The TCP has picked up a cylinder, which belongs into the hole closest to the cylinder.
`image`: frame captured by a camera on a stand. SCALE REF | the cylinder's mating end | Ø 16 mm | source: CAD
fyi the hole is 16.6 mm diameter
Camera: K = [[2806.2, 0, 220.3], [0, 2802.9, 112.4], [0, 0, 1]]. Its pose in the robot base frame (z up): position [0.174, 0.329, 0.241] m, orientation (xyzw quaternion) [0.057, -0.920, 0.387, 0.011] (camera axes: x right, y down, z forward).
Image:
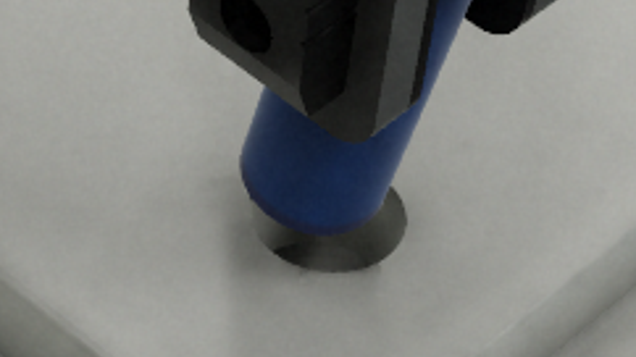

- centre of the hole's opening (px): (328, 213)
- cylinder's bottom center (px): (312, 174)
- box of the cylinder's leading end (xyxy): [238, 112, 385, 238]
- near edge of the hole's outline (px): (321, 270)
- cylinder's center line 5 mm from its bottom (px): (323, 147)
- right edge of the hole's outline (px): (405, 223)
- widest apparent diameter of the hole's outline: 155 px
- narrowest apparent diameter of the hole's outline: 112 px
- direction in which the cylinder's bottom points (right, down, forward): [-0.20, 0.58, 0.79]
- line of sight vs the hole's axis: 44 degrees
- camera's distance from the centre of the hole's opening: 30.4 cm
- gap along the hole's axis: 7.8 mm
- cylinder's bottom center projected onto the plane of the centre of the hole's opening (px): (306, 224)
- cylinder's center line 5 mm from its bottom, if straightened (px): (316, 141)

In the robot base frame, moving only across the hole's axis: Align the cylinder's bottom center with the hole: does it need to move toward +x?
no

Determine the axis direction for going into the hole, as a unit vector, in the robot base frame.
[0.00, 0.00, -1.00]

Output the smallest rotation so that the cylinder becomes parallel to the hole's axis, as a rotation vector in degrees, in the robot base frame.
[8, 9, 0]

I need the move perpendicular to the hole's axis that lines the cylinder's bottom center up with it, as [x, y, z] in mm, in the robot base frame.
[-2.2, -2.0, 0.0]

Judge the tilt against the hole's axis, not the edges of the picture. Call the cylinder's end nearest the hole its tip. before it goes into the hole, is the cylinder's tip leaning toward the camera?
no

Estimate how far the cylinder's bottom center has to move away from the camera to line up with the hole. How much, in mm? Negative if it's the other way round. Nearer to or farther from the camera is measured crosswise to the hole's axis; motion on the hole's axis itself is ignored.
2.1

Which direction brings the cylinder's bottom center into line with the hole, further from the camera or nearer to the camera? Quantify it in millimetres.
2.1 mm further

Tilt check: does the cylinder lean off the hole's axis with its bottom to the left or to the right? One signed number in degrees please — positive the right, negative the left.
-9
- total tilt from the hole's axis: 12 degrees
